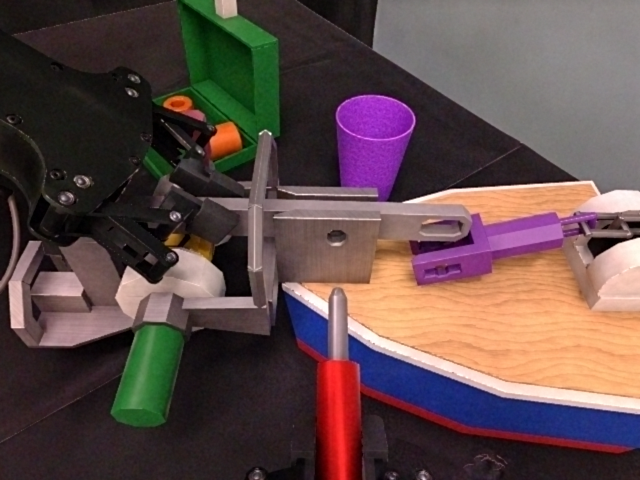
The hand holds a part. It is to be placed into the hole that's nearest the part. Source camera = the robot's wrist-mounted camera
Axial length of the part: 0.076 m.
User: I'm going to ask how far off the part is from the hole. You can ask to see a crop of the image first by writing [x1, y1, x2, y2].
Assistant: [250, 180, 440, 370]
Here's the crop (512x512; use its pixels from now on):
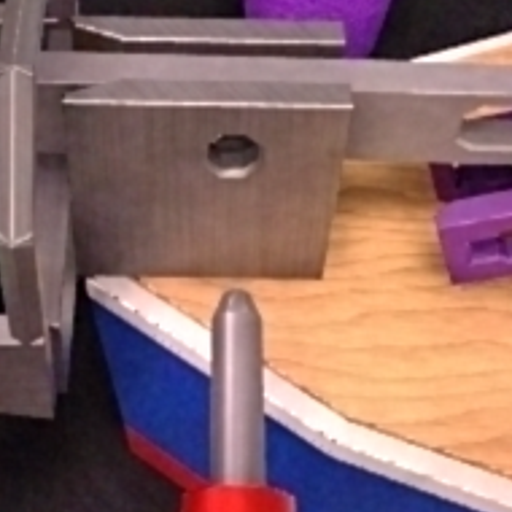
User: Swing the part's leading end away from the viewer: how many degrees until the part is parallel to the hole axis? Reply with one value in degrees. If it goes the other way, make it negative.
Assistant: 9
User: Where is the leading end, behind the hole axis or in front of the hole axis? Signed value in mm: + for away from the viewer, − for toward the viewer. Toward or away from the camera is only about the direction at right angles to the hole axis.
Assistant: -3
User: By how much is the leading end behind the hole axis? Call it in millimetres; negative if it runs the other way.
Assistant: -3
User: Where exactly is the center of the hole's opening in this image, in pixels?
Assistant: (233, 155)
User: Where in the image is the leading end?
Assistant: (236, 293)
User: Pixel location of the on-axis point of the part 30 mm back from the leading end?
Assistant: (237, 478)
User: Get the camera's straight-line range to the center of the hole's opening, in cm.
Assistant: 21.6 cm
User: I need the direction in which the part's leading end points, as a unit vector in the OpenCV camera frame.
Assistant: [0.02, -0.85, 0.53]
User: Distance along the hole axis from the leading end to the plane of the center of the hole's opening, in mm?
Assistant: 32 mm
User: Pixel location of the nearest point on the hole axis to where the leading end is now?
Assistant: (236, 304)
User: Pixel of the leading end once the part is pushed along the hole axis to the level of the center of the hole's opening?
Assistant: (233, 144)
